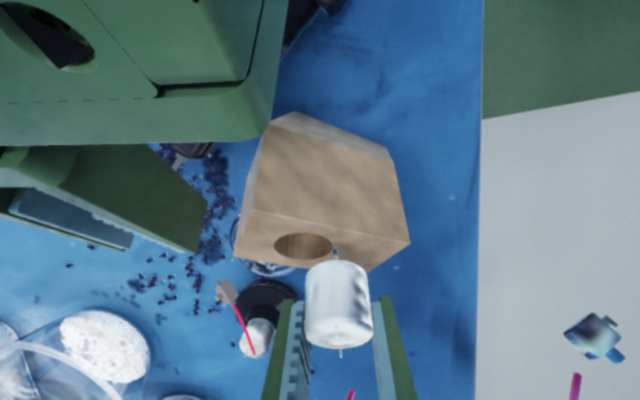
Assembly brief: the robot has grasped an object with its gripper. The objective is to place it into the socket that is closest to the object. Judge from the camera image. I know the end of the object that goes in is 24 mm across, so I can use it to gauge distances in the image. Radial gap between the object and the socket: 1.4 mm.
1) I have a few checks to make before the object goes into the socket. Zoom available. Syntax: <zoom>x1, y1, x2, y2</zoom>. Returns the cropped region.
<zoom>160, 80, 480, 400</zoom>
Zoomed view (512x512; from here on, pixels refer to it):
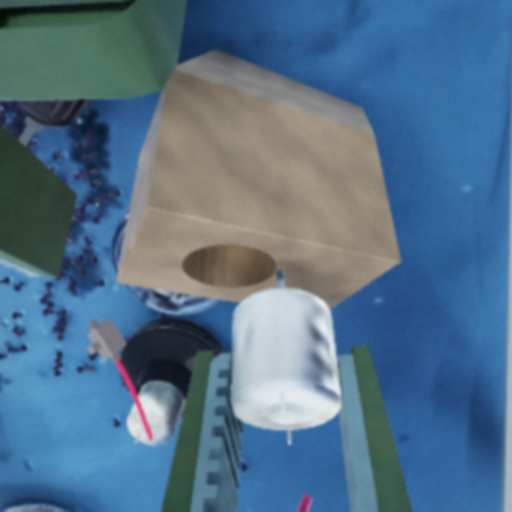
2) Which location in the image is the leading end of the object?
(280, 271)
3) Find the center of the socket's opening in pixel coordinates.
(229, 267)
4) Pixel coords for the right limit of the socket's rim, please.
(276, 267)
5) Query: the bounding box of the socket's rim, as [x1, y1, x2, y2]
[181, 244, 276, 287]
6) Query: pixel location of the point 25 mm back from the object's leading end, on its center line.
(283, 360)
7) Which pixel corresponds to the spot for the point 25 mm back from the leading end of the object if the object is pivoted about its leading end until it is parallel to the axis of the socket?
(283, 368)
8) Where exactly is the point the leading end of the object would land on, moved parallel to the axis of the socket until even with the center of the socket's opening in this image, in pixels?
(279, 258)
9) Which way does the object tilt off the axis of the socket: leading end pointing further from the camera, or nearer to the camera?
Further
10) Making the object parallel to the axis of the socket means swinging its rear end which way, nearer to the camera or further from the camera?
Further
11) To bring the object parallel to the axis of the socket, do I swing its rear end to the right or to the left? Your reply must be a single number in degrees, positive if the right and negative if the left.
1
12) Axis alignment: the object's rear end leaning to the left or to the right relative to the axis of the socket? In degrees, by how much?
1 degree left
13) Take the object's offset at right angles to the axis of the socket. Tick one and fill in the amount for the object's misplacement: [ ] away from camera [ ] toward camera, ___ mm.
Toward camera, 5.3 mm
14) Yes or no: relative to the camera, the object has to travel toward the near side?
No
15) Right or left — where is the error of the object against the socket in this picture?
Right
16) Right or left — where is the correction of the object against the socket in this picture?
Left
